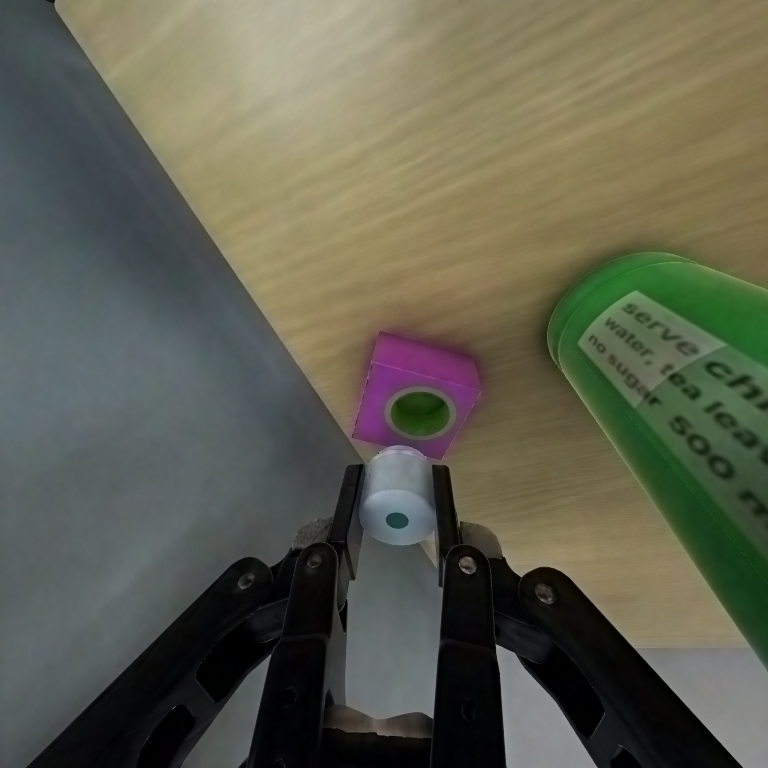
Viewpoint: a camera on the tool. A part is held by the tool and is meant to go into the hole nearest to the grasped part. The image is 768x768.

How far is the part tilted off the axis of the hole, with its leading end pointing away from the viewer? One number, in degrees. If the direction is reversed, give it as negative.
+10
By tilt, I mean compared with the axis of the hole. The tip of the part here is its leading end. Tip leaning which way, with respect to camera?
Away from the camera.
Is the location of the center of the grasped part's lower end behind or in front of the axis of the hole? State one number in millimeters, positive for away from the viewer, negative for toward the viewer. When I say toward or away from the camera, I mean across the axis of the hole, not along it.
+3.5
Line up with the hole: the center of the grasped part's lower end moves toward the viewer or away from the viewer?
Toward
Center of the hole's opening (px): (419, 415)
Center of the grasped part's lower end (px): (400, 467)
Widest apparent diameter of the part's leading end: 56 px
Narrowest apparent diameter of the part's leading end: 43 px
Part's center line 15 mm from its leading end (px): (399, 492)
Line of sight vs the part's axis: 42 degrees
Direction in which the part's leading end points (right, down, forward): [0.10, -0.45, 0.89]
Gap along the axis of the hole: 32.4 mm
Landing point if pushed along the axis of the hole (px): (404, 419)
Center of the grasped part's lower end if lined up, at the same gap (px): (419, 463)
